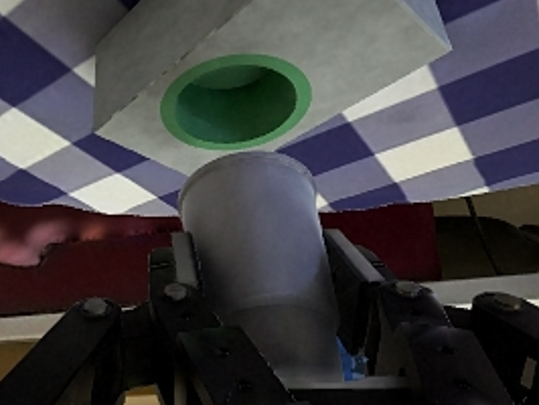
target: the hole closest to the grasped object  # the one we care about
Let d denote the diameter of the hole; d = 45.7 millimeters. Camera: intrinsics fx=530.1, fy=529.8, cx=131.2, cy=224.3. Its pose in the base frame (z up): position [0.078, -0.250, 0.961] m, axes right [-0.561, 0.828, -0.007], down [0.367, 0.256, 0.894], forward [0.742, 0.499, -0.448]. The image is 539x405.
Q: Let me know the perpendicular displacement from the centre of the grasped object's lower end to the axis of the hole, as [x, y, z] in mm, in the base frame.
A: [4.3, 3.7, 0.0]
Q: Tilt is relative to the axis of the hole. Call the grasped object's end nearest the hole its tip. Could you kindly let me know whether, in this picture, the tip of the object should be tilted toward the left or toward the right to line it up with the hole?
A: The tip should be tilted toward the right.
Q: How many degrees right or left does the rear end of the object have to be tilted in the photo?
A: 2° left.
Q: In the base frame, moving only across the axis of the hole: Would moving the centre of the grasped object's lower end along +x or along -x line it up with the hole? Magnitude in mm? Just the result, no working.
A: 4.3 mm +x
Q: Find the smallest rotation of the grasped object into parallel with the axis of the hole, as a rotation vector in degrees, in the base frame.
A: [-7, 10, 0]
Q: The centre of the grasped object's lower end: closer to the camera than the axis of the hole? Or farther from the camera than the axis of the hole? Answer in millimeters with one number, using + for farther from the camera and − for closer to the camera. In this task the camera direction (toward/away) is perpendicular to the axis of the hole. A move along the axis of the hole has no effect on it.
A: -5.6
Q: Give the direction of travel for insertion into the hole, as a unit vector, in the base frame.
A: [0.00, 0.00, -1.00]
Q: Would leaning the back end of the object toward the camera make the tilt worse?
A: Yes
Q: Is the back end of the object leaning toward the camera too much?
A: Yes
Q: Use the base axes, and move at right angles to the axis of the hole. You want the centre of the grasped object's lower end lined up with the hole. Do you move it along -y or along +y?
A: +y
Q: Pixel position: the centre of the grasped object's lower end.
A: (245, 199)
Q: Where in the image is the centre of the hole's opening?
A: (234, 108)
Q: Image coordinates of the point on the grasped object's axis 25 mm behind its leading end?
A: (255, 261)
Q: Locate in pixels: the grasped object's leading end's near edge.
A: (239, 151)
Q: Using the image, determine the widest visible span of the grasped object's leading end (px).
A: 139
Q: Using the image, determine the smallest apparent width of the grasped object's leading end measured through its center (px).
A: 89
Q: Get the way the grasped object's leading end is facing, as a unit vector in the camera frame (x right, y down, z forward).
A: [0.01, -0.78, 0.63]
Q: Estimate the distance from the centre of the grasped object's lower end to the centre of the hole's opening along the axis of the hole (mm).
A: 42.8
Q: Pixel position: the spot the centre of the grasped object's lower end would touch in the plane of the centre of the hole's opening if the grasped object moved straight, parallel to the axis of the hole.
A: (235, 98)
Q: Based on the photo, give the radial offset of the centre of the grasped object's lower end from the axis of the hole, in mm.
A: 5.6
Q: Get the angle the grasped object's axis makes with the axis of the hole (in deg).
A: 12
